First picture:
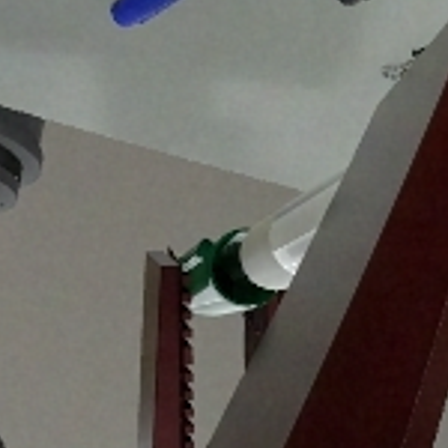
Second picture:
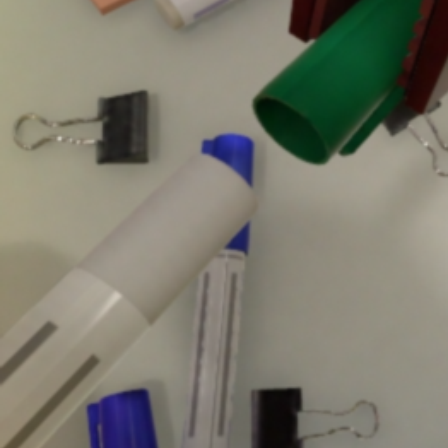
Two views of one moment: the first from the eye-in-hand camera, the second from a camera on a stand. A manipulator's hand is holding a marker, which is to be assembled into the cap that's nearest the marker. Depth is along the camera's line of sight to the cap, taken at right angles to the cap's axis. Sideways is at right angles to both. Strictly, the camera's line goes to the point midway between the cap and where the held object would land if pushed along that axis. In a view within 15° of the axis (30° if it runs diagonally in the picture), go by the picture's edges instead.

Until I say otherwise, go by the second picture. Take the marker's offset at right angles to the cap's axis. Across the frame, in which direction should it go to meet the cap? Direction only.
right
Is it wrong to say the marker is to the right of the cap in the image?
Yes
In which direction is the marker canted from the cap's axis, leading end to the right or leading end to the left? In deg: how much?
0°
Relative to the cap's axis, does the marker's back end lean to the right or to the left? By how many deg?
0°
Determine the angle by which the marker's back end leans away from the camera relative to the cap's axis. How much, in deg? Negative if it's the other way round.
-1
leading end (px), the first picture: (274, 255)
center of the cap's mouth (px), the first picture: (247, 267)
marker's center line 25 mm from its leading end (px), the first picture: (311, 236)
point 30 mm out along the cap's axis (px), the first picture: (287, 244)
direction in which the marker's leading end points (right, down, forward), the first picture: [-0.27, 0.34, 0.90]
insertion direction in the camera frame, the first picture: [-0.27, 0.36, 0.89]
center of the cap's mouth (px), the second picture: (291, 130)
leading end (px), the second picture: (226, 181)
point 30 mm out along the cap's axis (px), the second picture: (158, 267)
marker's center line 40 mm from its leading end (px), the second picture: (17, 394)
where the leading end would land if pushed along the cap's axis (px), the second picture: (281, 126)
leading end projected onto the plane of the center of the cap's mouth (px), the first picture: (257, 264)
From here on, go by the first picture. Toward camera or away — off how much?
2.0 mm away from the camera.
